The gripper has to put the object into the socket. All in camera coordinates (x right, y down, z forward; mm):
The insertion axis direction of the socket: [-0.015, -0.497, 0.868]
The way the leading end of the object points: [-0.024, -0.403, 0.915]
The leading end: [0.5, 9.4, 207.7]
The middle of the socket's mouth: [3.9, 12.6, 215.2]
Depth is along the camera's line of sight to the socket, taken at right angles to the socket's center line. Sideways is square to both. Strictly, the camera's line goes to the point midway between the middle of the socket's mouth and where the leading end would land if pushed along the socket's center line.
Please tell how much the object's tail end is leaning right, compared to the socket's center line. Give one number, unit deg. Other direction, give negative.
1
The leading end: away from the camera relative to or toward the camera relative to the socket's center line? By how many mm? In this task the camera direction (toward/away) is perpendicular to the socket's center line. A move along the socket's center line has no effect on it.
toward, 7 mm
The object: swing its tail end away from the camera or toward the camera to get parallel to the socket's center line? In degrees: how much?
away, 6 degrees
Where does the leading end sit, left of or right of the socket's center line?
left
